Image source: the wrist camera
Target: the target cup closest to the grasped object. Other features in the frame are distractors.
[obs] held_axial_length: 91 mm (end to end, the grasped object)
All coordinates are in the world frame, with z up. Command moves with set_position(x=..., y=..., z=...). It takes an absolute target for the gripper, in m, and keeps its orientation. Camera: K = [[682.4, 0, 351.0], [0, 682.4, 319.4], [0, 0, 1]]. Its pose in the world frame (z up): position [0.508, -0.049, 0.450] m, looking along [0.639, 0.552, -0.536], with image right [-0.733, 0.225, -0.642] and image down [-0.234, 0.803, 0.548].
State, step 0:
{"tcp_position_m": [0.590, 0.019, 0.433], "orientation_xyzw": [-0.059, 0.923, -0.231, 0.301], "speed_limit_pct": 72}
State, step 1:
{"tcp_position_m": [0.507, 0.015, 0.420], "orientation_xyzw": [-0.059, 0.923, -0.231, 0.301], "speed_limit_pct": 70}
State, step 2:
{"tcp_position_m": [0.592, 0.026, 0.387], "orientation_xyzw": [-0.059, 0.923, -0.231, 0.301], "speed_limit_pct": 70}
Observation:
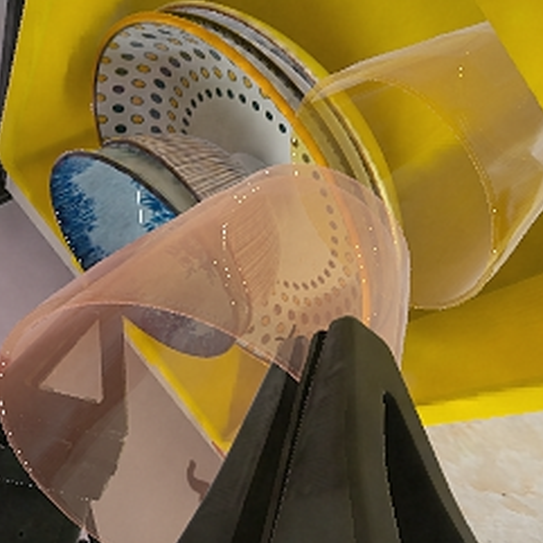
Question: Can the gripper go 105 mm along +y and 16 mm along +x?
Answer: set_position(x=0.608, y=0.131, z=0.387)
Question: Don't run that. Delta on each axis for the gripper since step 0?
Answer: [0.002, 0.007, -0.046]
